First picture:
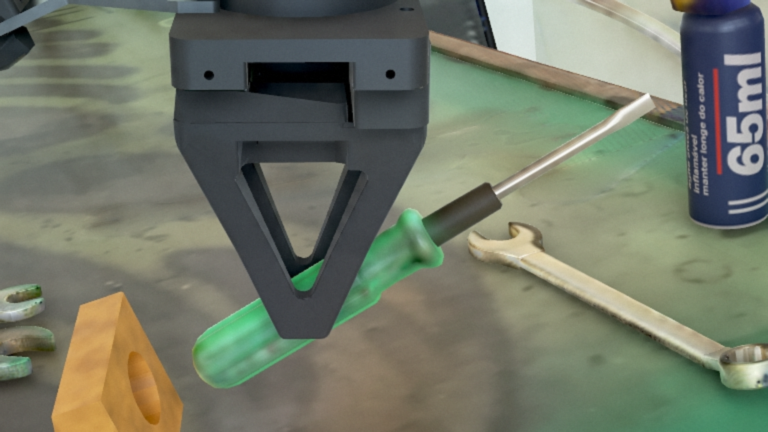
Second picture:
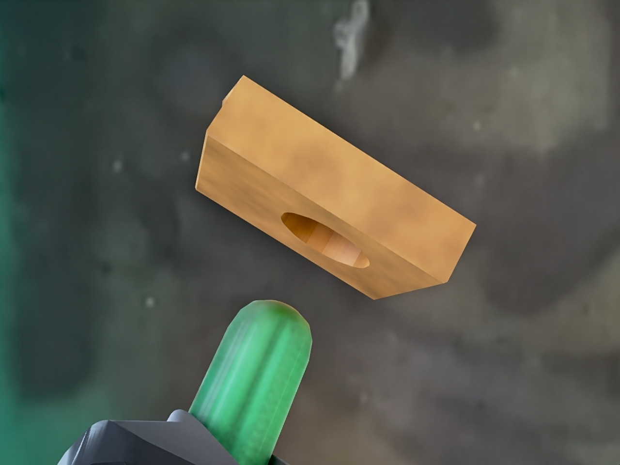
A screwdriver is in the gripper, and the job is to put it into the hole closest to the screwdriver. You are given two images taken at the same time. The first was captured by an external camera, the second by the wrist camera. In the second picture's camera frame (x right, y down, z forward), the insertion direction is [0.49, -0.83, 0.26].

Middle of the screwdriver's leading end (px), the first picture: [199, 371]
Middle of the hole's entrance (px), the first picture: [144, 388]
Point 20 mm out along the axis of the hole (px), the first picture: [204, 368]
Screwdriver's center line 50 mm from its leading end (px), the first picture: [336, 289]
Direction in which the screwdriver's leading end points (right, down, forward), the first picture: [-0.85, 0.51, 0.14]
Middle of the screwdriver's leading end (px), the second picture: [283, 307]
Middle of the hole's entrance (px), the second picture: [324, 241]
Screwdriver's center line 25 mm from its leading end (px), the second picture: [239, 410]
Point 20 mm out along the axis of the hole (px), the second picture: [282, 314]
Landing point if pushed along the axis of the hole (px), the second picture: [322, 240]
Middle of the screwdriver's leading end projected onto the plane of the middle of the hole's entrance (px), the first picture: [144, 389]
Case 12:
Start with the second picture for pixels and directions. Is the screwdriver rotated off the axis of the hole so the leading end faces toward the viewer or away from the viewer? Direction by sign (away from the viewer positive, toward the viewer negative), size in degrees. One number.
11
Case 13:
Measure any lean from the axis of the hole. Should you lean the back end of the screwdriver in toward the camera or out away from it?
away
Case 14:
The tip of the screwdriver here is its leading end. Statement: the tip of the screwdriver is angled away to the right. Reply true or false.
false
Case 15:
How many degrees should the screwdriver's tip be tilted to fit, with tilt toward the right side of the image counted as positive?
6°
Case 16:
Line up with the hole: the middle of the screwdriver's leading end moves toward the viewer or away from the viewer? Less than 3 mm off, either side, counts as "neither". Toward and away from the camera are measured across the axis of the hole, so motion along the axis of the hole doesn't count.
neither
